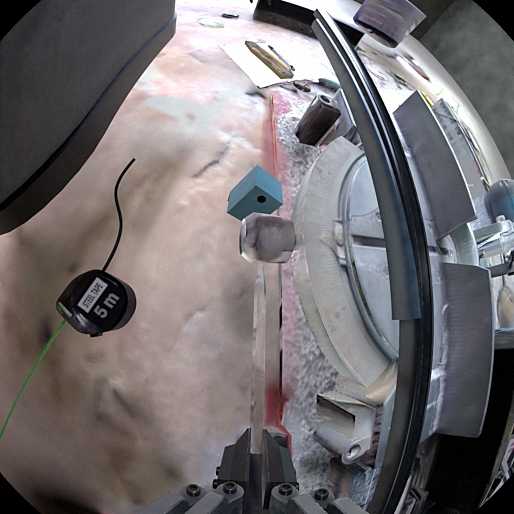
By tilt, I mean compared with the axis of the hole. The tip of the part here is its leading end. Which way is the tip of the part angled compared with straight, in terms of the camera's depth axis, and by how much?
Toward the camera, 3.2°

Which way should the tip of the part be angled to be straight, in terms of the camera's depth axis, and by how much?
Away from the camera, 3.2°

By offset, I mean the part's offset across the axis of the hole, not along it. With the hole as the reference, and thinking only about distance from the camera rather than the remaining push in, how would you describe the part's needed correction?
Closer to the camera

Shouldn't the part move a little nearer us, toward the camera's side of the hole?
Yes
